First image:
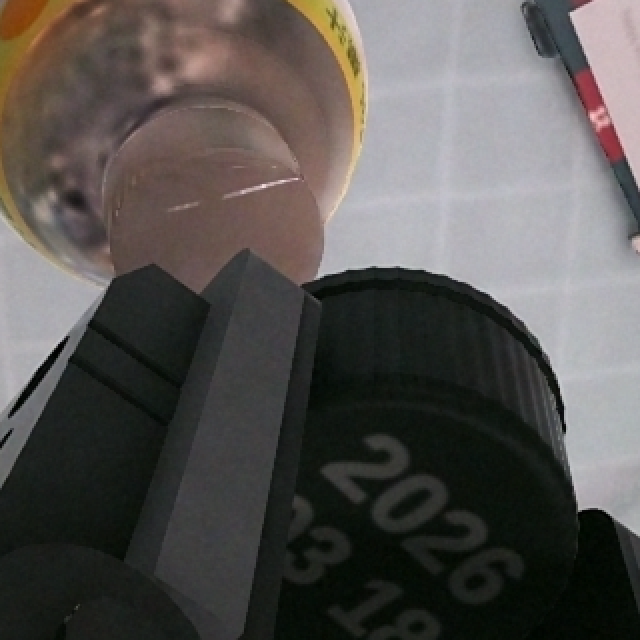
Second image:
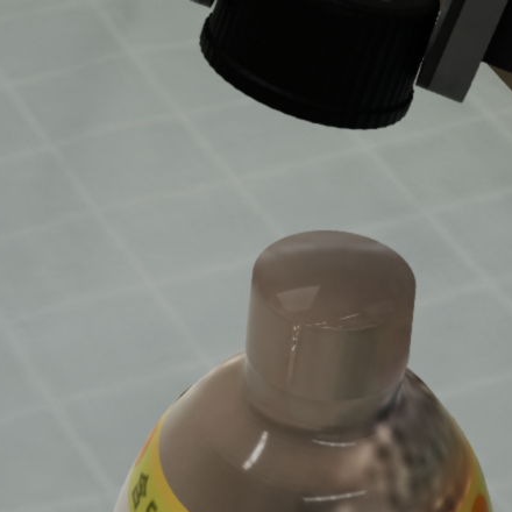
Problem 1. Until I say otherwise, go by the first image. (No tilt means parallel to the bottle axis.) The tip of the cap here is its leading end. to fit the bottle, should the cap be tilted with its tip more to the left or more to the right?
left
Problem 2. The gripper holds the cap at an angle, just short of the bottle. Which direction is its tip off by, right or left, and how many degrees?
Right, 15.1 degrees
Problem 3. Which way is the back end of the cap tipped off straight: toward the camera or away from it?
The back end is tipped toward the camera.
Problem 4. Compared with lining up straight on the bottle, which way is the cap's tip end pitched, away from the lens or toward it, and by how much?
Away from the lens, 5.1°
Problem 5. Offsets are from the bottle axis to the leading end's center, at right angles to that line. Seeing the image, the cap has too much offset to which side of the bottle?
The right
